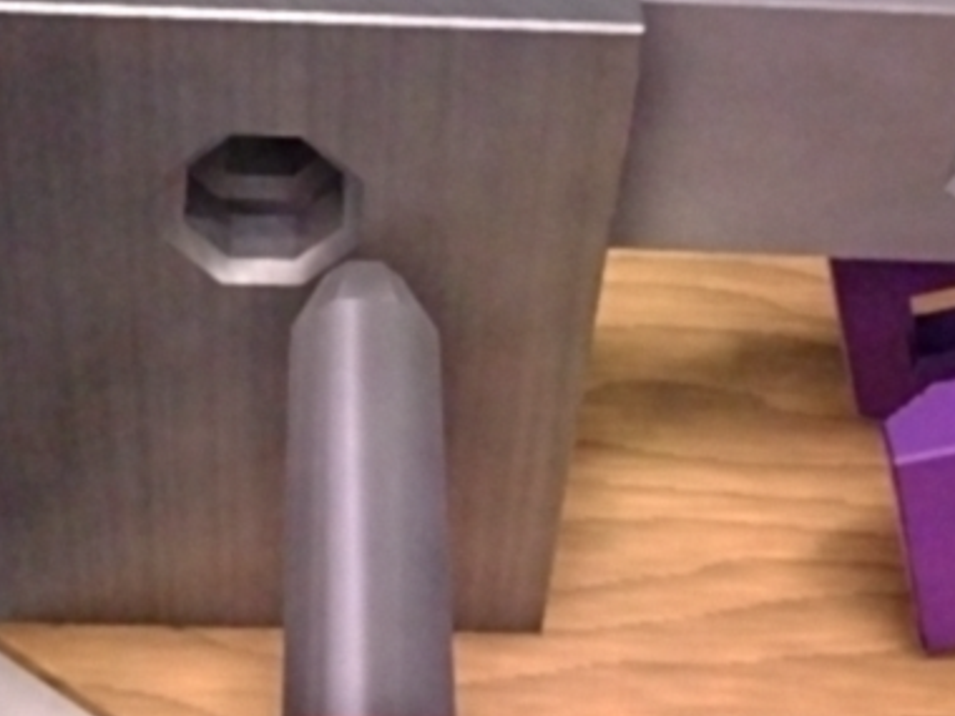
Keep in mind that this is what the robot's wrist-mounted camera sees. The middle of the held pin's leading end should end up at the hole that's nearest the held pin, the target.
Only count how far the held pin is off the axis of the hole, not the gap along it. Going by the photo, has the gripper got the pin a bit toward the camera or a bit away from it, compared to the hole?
A bit away from the camera, 2.9 mm.
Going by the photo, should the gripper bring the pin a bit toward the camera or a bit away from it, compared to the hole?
A bit toward the camera, 2.9 mm.
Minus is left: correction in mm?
-5.6 mm
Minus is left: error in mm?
5.6 mm
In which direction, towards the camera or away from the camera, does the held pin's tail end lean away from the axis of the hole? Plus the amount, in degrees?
4 deg away
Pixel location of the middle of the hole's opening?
(264, 209)
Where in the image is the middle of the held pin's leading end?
(362, 283)
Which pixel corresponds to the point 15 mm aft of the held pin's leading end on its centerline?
(364, 495)
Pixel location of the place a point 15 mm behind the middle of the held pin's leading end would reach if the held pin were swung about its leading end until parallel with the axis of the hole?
(365, 481)
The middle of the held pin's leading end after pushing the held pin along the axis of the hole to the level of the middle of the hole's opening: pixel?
(361, 248)
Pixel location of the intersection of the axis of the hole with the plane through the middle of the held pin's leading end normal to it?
(263, 243)
